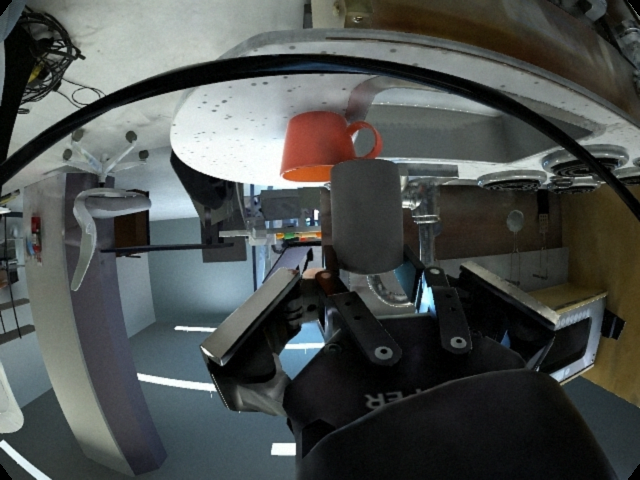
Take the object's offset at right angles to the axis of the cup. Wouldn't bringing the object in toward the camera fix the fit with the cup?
No

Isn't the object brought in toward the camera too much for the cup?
Yes

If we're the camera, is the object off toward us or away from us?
toward us

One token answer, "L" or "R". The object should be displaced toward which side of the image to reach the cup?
L

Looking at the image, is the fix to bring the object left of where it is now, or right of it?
The fix is to bring it left.

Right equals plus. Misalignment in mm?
29.9 mm

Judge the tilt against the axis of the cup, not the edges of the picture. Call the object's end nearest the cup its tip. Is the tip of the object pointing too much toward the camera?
No
